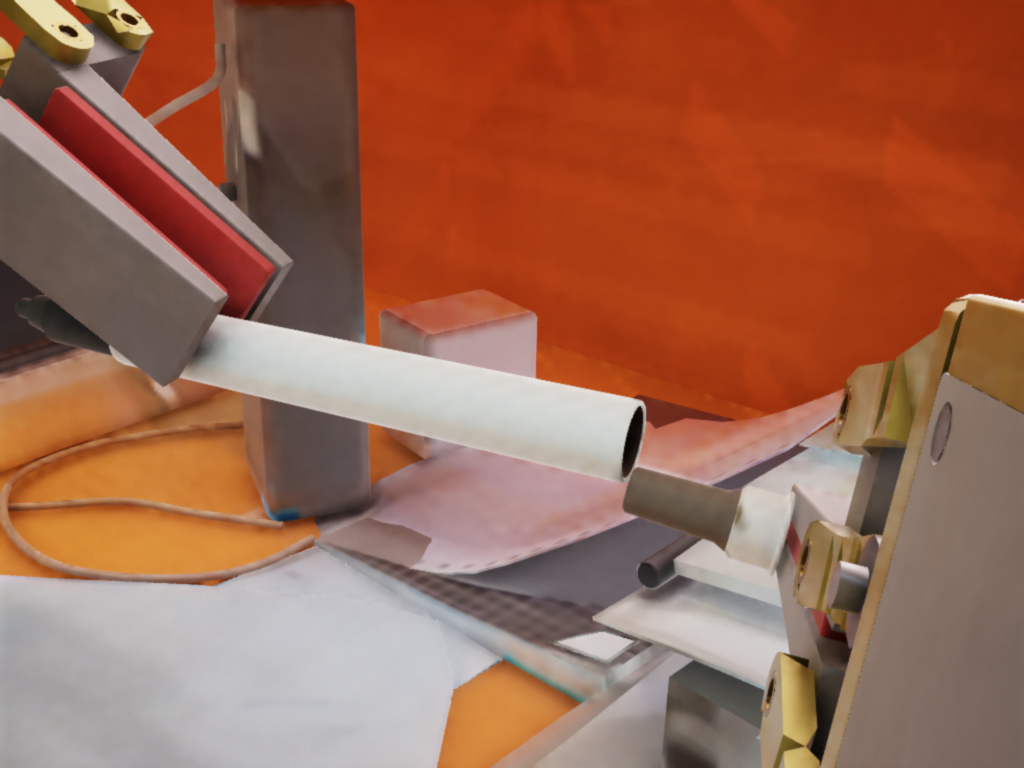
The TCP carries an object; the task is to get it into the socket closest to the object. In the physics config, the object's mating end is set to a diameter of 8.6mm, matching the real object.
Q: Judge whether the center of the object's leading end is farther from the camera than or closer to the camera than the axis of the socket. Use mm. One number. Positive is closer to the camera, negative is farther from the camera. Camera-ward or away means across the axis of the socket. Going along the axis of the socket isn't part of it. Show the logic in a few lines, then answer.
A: Leading end at [627, 488], socket at [633, 442]
Gap along the axis ≈ 1.3 mm
Pushed straight in, it lands at [620, 486]
Its miss has a component of 3.1 px closer to the camera
Scale that way ≈ 1.3 px/mm
Offset = 3.1 / 1.3 = 2.4 mm
Answer: 2.4

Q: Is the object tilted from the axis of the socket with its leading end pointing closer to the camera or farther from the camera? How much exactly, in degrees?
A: 9 deg closer

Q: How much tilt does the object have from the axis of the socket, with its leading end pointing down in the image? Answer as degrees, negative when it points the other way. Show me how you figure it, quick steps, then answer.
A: Leading end at [627, 488]
20 mm back along its center line: [740, 522]
If it were straight, that would be at [741, 514]
The difference has a component of 8.7 px down in the image
At about 5.91 px/mm, that's 8.7 / 5.91 = 1.5 mm
Its back end leans asin(1.5 / 20) = 4° that way, so its leading end points up in the image
Answer: -4
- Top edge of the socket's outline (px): [641, 405]
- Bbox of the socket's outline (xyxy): [621, 405, 644, 478]
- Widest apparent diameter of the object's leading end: 48 px
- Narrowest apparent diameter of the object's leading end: 3 px
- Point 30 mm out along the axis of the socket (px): [804, 478]
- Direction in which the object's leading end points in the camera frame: [-0.95, -0.28, 0.17]
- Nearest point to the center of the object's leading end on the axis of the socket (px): [640, 443]
